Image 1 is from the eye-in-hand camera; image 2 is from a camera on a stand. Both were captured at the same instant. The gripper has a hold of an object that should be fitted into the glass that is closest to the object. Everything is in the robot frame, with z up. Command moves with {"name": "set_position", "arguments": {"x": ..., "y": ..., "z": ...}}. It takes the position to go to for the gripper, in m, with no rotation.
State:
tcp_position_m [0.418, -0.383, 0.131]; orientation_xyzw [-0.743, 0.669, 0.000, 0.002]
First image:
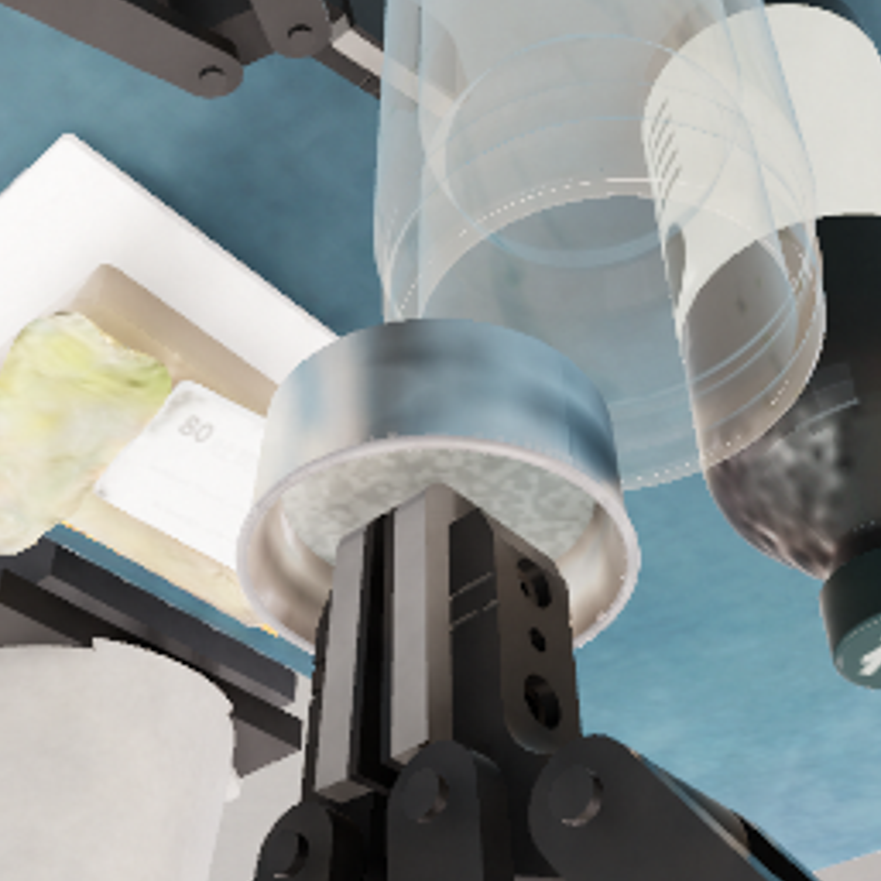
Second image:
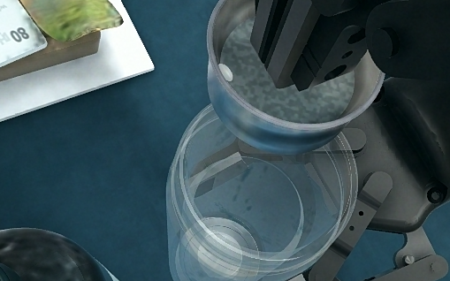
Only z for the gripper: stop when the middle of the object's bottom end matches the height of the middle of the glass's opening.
{"name": "set_position", "arguments": {"x": 0.418, "y": -0.383, "z": 0.118}}
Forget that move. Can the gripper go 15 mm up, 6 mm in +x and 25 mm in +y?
{"name": "set_position", "arguments": {"x": 0.424, "y": -0.358, "z": 0.146}}
